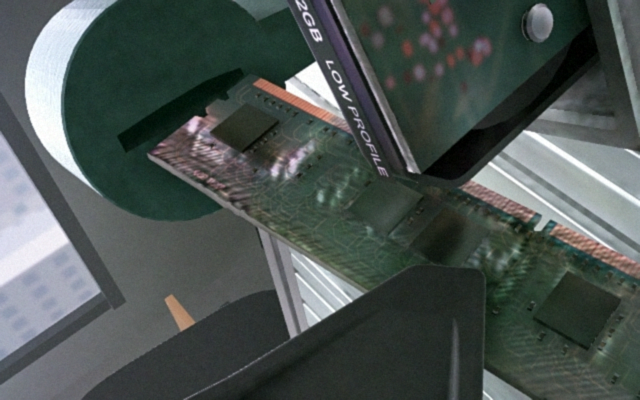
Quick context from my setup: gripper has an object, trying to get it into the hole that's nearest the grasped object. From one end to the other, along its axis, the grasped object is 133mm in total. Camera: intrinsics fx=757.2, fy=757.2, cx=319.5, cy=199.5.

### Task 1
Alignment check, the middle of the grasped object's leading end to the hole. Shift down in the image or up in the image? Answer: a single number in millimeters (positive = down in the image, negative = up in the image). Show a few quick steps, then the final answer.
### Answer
Leading end at [201, 113], hole at [183, 106]
Gap along the axis ≈ 11.1 mm
Pushed straight in, it lands at [183, 107]
Its miss has a component of 1.2 px down in the image
Scale that way ≈ 4.45 px/mm
Offset = 1.2 / 4.45 = 0.3 mm
Answer: -0.3
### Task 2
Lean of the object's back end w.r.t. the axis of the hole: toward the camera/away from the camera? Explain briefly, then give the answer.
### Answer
If it were straight, the object would be seen about 23° from end-on
It's seen about 50° from end-on
Its back end leans 50 - 23 = 27° away from the camera, so its leading end points toward the camera
Answer: away
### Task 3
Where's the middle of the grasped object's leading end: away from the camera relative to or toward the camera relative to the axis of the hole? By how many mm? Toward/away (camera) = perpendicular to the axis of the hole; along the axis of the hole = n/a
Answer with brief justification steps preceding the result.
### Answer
Leading end at [201, 113], hole at [183, 106]
Gap along the axis ≈ 11.1 mm
Pushed straight in, it lands at [183, 107]
Its miss has a component of 0.4 px toward the camera
Scale that way ≈ 4.22 px/mm
Offset = 0.4 / 4.22 = 0.1 mm
Answer: toward, 0.1 mm
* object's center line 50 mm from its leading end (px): [391, 219]
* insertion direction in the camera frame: [-0.51, -0.21, 0.83]
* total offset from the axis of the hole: 0.3 mm
